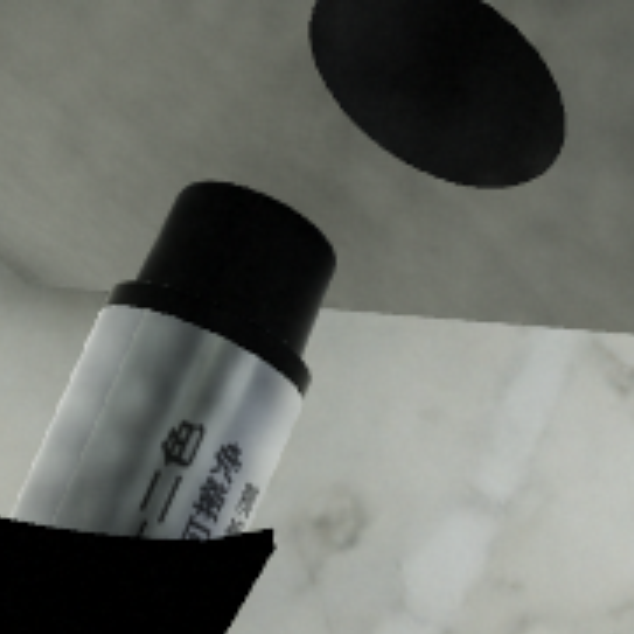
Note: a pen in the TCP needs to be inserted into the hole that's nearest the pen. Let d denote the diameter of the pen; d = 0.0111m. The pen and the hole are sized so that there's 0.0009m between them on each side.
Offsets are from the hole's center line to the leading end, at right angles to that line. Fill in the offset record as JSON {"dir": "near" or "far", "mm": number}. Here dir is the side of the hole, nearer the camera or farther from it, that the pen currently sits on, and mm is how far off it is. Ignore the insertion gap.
{"dir": "far", "mm": 8.1}
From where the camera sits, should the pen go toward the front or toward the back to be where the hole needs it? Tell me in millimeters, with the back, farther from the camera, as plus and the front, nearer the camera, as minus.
-8.1 mm
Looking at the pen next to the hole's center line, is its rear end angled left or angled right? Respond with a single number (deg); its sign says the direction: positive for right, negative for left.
8
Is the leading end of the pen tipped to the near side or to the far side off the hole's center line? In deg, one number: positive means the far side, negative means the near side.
-5
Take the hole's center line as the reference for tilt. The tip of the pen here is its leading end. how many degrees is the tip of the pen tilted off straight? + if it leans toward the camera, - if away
+5°
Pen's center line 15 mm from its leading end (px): [143, 493]
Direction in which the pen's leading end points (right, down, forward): [0.39, -0.92, 0.06]
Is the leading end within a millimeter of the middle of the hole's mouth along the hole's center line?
No
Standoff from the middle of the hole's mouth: 6.3 mm
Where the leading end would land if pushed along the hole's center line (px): [321, 128]
